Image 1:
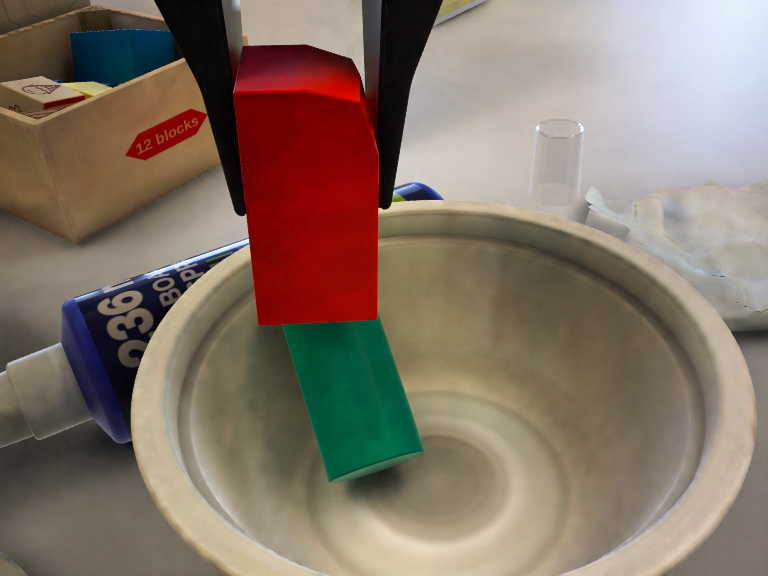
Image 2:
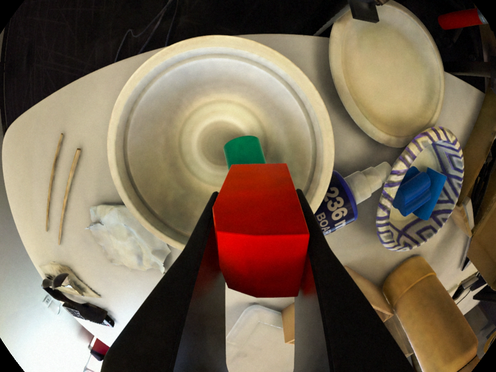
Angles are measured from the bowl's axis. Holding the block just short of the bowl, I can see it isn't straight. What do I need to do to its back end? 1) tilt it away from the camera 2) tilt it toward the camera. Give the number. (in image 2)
2

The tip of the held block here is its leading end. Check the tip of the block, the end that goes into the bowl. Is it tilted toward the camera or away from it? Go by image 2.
Toward the camera

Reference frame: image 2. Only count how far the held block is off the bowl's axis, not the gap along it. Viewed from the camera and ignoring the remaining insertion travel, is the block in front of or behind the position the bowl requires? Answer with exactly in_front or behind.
behind

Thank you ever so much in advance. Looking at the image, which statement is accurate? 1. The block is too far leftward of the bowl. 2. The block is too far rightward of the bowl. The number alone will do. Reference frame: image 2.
2

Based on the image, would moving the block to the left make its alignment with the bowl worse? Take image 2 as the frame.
No

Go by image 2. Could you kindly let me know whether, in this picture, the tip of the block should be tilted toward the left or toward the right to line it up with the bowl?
The tip should be tilted toward the left.

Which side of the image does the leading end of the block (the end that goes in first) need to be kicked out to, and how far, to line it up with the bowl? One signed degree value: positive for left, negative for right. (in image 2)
3°
